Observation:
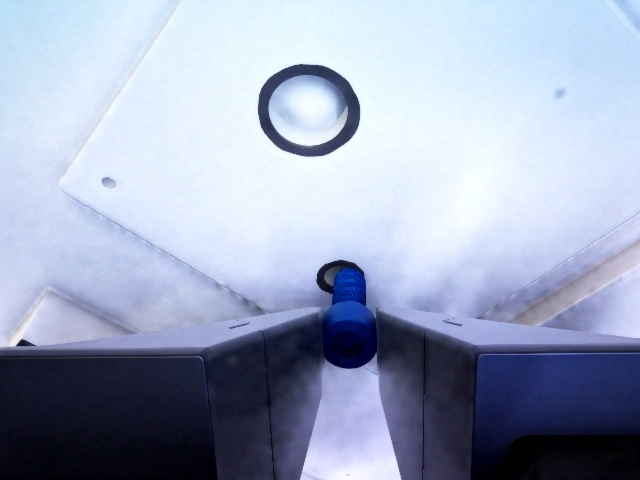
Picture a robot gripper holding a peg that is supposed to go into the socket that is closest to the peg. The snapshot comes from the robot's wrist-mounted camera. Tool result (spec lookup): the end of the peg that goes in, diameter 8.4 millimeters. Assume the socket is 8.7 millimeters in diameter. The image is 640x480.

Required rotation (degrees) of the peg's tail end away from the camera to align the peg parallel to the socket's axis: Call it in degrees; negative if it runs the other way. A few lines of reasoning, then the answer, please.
Leading end at (349, 281)
20 mm back along its center line: (350, 322)
If it were straight, that would be at (350, 341)
The difference has a component of 16.3 px closer to the camera
At about 2.9 px/mm, that's 16.3 / 2.9 = 5.6 mm
Its tail end leans asin(5.6 / 20) = 16° that way, so its leading end points farther from the camera
=> 16

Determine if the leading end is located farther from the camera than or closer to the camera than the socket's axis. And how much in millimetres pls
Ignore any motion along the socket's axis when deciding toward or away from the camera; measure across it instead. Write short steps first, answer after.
Leading end at (349, 281), socket at (340, 278)
Gap along the axis ≈ 3.8 mm
Pushed straight in, it lands at (349, 271)
Its miss has a component of 6.4 px closer to the camera
Scale that way ≈ 2.75 px/mm
Offset = 6.4 / 2.75 = 2.3 mm
=> Closer, 2.3 mm
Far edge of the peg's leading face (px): (349, 295)
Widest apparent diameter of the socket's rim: 33 px
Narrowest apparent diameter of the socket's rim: 24 px
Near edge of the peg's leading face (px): (349, 267)
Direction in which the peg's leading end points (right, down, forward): [0.04, -0.40, 0.92]
